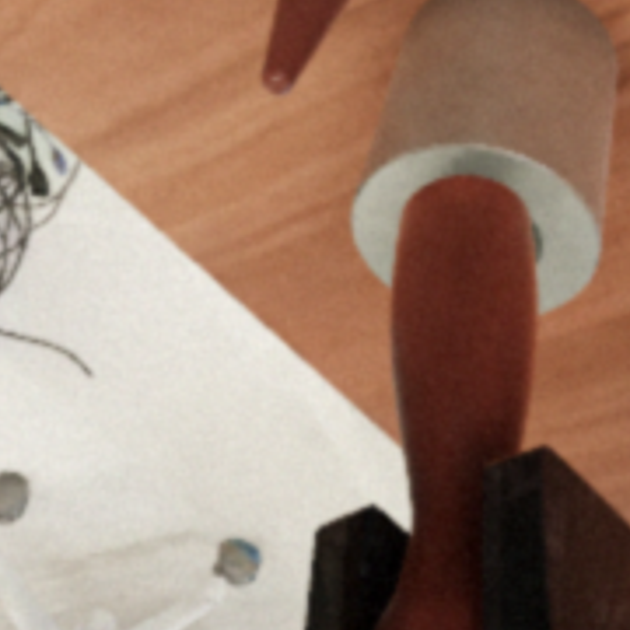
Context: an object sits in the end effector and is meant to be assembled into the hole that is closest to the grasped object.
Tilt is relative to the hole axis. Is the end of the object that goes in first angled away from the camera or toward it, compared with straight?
away
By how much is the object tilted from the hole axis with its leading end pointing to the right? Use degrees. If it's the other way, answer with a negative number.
-8
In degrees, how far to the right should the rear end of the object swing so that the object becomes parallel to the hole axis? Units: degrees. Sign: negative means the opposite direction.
-8
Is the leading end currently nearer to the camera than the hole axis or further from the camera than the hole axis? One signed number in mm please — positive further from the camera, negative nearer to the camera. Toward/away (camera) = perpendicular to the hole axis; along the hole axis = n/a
-11.5
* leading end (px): (465, 221)
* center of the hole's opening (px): (472, 240)
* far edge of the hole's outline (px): (463, 285)
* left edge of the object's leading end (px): (400, 214)
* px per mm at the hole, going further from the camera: 4.7
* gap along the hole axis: 7.8 mm
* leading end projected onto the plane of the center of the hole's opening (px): (473, 182)
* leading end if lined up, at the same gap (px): (465, 279)
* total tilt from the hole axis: 8°
